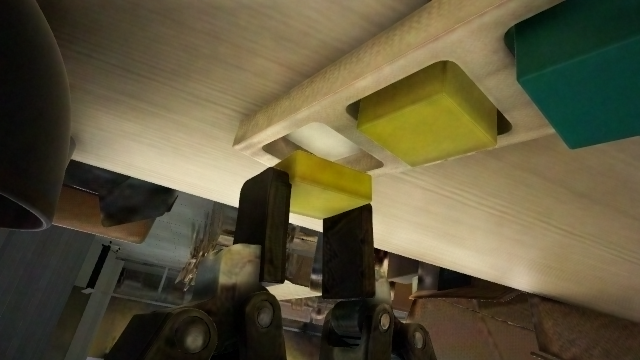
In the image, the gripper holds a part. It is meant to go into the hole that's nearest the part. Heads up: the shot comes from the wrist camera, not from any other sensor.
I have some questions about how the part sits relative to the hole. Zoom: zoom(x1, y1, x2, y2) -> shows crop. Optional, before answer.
zoom(190, 20, 420, 250)
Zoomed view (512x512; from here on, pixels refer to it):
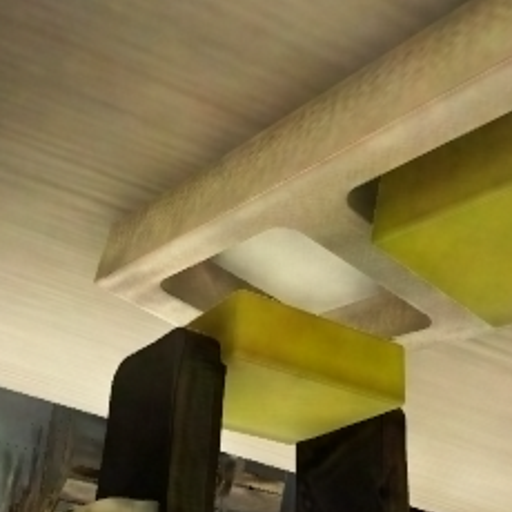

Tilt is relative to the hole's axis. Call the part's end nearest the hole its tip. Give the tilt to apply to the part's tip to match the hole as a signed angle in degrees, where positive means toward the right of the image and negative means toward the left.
+8°

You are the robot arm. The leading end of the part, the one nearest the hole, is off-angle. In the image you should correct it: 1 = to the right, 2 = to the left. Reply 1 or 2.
1

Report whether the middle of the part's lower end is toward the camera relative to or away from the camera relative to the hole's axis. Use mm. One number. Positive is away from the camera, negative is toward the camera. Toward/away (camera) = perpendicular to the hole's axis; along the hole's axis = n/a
-12

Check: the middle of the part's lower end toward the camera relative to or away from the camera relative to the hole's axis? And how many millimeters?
Toward, 12 mm

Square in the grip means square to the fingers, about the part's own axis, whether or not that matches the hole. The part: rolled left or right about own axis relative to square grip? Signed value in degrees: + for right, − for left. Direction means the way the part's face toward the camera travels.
-5

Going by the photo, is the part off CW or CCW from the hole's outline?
It's off 6° CCW.

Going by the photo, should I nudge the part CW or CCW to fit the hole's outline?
Nudge it 6° CW.

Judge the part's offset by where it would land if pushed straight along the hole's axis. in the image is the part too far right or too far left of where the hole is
too far left

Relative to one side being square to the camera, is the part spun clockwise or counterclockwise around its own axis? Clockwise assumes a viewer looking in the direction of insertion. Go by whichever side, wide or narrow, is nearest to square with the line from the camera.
Clockwise

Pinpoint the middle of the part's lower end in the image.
(271, 347)

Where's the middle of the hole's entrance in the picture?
(293, 304)

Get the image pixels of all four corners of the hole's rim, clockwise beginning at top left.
(151, 285), (283, 221), (441, 325), (300, 363)

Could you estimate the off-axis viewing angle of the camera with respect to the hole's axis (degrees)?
63°

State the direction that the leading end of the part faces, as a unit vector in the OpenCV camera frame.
[0.04, -0.92, 0.38]

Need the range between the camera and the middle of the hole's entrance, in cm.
15.2 cm

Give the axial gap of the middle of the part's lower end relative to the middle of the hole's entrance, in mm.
15 mm

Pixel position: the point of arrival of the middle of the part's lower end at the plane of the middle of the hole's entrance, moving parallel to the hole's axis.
(286, 273)

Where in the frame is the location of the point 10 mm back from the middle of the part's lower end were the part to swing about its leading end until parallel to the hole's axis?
(259, 401)

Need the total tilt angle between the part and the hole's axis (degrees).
8°
